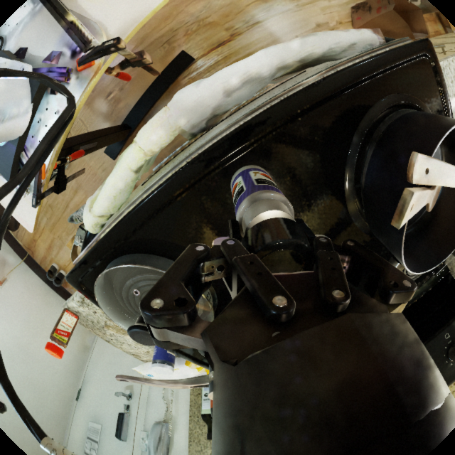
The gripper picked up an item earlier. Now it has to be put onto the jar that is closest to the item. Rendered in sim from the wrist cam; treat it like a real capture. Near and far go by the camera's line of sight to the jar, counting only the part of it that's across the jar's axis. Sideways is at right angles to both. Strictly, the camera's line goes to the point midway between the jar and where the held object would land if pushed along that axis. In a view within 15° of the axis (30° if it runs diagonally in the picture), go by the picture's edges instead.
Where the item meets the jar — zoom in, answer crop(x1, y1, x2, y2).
crop(220, 180, 330, 290)
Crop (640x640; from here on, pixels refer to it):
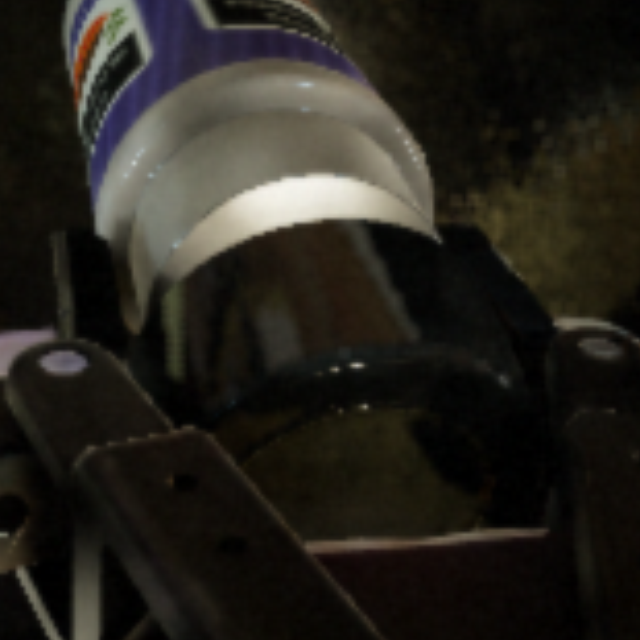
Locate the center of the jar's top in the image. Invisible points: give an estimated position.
(301, 315)
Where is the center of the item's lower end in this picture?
(314, 370)
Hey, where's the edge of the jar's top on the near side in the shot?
(249, 185)
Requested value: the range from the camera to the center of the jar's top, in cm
14.9 cm
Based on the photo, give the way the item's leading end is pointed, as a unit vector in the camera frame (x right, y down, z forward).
[-0.03, -0.62, 0.78]
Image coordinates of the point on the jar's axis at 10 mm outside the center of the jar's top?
(320, 362)
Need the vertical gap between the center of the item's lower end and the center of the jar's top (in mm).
7.5
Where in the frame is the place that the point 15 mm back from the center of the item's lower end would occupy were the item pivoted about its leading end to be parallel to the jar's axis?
(344, 449)
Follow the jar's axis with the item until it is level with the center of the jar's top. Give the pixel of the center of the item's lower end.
(300, 335)
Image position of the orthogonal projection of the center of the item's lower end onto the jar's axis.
(315, 350)
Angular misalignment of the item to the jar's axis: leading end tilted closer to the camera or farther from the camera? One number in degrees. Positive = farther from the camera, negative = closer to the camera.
-7
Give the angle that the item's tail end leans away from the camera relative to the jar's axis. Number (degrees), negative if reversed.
7
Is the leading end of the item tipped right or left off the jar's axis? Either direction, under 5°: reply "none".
none
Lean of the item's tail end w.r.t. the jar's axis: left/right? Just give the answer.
left
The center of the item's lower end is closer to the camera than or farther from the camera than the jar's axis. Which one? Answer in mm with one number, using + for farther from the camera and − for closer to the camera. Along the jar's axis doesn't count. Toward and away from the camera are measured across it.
2.8
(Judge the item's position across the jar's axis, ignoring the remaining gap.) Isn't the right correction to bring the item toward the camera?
Yes
